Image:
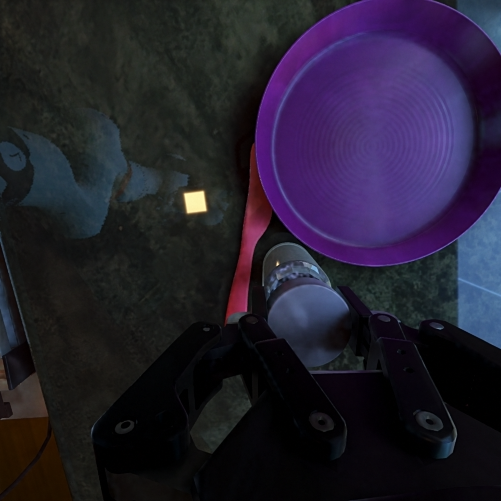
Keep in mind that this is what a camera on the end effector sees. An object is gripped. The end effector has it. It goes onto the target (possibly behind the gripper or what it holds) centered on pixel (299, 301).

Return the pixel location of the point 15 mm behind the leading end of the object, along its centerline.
(309, 327)

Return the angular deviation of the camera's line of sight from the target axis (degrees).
21°

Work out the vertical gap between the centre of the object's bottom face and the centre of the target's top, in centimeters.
0.8 cm

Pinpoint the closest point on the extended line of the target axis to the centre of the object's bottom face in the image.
(300, 306)

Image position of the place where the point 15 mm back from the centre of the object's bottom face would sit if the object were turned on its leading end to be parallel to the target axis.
(307, 328)

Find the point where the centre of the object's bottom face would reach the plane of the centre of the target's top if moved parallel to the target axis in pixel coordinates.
(301, 310)

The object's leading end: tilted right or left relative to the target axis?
Left

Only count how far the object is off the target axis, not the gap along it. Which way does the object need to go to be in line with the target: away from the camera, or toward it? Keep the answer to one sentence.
It needs to go toward the camera.
